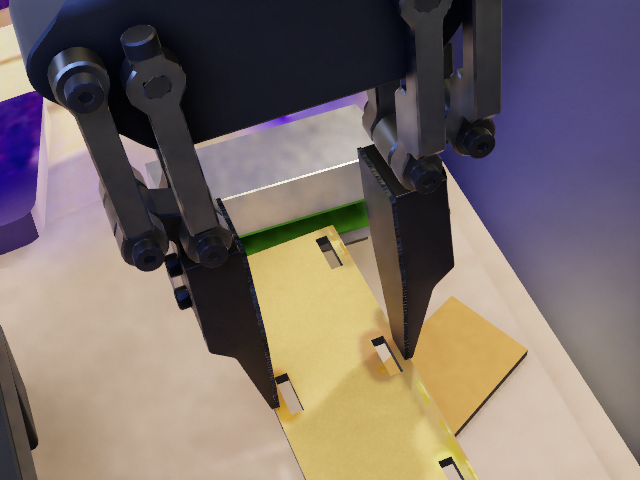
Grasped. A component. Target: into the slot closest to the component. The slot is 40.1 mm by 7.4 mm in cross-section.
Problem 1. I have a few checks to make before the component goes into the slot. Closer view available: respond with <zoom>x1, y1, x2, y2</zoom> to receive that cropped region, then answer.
<zoom>0, 100, 380, 480</zoom>
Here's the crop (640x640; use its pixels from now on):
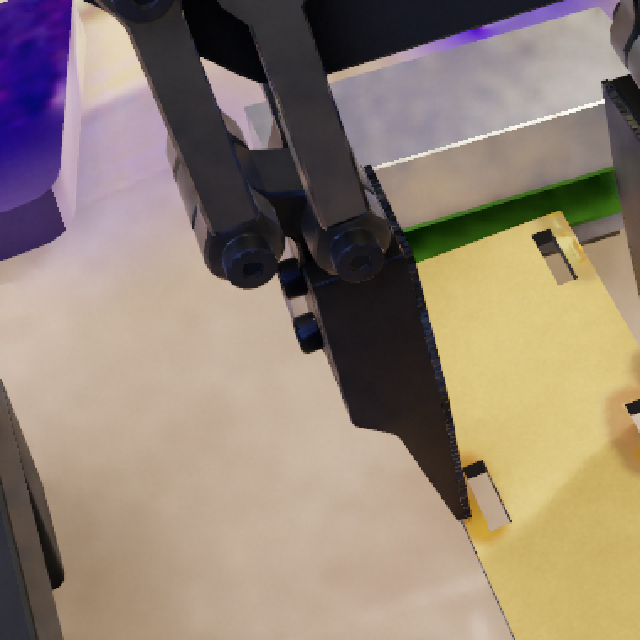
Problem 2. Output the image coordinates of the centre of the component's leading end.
x=461, y=253
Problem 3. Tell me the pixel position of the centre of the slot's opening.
x=507, y=222
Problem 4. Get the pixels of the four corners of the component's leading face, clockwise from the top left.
x=357, y=285, x=560, y=210, x=563, y=222, x=361, y=297
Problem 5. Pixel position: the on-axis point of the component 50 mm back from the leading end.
x=567, y=462
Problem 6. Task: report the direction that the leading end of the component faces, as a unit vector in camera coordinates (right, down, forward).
[-0.34, -0.61, 0.72]
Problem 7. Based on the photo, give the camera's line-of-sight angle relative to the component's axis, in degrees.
44°
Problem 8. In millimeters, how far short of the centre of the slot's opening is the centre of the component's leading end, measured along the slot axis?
3.3 mm
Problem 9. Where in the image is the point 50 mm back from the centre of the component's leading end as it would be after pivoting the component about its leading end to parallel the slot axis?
x=549, y=399
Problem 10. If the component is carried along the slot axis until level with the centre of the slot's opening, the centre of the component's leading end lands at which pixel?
x=456, y=245
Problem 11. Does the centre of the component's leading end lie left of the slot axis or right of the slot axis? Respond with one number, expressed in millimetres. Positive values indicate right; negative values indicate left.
-8.9
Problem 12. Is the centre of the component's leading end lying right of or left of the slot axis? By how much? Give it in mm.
Left, 8.9 mm
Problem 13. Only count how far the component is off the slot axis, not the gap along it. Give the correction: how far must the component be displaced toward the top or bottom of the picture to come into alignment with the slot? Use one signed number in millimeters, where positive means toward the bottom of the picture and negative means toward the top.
-3.0 mm
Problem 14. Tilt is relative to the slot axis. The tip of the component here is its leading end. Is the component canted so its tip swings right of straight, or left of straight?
Left
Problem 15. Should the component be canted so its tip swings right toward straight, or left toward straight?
Right
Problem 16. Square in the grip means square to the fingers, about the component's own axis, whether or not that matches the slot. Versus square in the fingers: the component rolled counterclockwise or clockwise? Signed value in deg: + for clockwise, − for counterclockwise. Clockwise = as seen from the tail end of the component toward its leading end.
-2
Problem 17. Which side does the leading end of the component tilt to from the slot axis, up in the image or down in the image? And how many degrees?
Up, 14°
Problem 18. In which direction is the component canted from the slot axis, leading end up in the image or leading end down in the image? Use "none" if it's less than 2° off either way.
Up
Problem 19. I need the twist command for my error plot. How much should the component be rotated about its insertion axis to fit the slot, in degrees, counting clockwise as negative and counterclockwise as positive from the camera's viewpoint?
-4°
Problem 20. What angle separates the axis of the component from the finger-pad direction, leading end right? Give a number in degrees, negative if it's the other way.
0
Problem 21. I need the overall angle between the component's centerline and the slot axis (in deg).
15°
